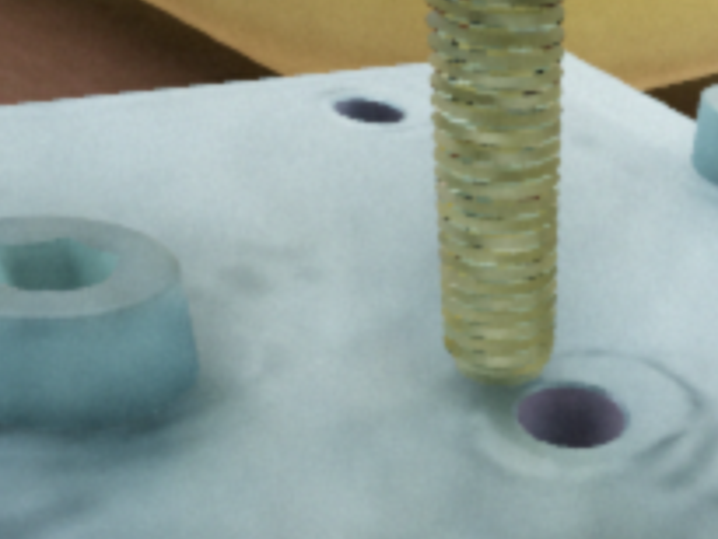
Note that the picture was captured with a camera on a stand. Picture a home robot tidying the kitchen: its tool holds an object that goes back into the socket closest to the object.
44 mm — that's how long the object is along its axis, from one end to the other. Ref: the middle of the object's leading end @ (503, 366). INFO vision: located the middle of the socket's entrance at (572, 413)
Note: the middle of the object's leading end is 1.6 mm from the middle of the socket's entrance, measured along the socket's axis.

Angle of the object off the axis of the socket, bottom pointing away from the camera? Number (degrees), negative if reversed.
0
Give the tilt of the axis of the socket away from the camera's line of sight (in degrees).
52
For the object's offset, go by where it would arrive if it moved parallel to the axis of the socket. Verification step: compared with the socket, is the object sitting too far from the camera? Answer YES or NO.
YES
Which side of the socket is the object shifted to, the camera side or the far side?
The far side, 3.5 mm.
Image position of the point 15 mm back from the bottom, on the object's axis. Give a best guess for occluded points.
(501, 192)
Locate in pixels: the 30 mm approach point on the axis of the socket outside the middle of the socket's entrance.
(609, 35)
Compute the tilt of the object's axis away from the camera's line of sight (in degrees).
54
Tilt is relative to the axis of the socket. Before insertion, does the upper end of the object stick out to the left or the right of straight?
left
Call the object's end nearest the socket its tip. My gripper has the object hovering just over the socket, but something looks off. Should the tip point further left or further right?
Further left.
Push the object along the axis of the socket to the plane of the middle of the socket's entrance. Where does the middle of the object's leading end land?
(502, 381)
